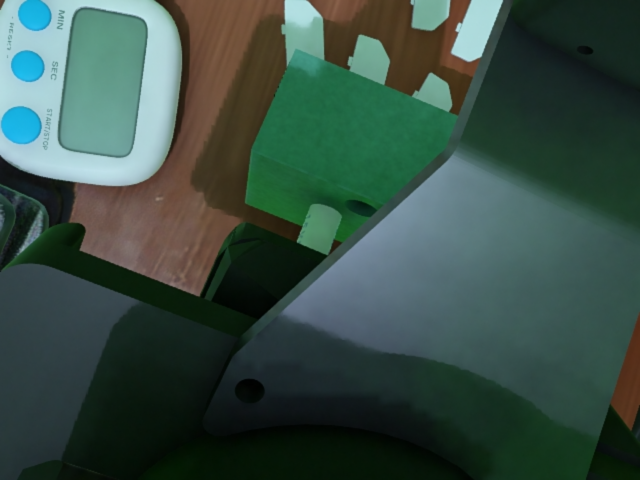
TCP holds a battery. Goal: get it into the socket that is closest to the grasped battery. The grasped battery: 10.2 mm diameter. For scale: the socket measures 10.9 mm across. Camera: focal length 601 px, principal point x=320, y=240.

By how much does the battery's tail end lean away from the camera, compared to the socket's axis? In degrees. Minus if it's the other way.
0
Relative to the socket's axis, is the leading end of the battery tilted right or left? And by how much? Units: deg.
1 degree left
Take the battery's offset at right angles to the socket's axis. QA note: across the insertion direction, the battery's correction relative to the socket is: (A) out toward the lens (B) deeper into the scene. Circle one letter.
A
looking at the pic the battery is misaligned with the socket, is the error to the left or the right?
to the left
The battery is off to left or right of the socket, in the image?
Left
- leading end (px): x=326, y=210
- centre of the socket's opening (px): x=361, y=208
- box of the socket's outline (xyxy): [344, 199, 378, 217]
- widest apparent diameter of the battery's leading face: 33 px
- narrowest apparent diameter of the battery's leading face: 12 px
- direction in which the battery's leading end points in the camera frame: [0.33, -0.89, 0.31]
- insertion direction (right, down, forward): [0.34, -0.89, 0.30]
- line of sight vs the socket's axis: 68 degrees
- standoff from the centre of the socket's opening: 0.27 cm
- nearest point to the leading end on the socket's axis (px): x=358, y=216
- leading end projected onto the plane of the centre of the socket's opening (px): x=329, y=203
